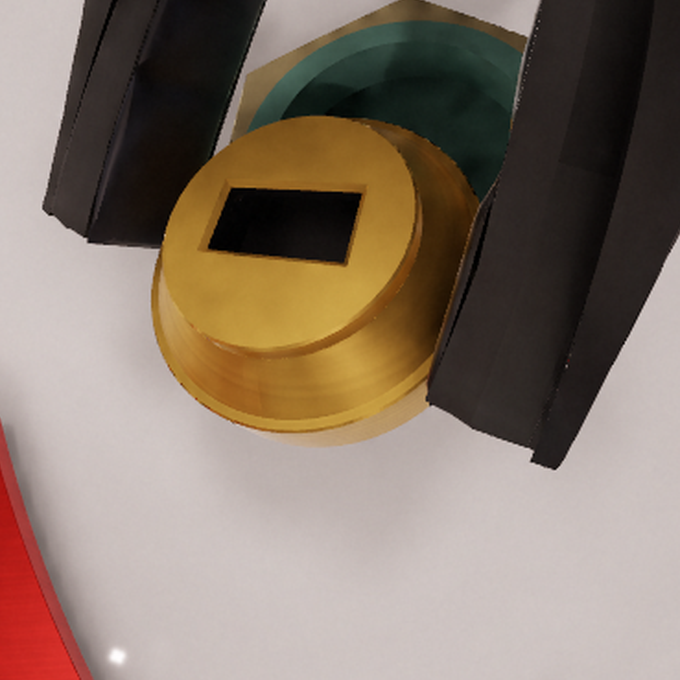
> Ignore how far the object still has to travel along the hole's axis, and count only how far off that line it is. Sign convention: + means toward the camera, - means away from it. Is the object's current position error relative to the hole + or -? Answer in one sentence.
The error is +.
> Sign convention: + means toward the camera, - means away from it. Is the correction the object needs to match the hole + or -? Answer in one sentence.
The correction is -.
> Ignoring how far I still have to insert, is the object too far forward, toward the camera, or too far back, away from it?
It's too far forward.
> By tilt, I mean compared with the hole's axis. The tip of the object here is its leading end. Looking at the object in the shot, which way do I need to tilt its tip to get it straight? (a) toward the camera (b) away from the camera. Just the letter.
b
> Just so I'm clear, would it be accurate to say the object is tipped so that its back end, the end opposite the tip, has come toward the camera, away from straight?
No
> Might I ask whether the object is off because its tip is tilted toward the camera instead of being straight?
Yes
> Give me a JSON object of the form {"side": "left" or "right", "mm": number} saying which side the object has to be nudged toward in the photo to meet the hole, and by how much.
{"side": "right", "mm": 17.9}
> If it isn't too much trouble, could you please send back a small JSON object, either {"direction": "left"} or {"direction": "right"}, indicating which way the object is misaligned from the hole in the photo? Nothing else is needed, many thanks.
{"direction": "left"}
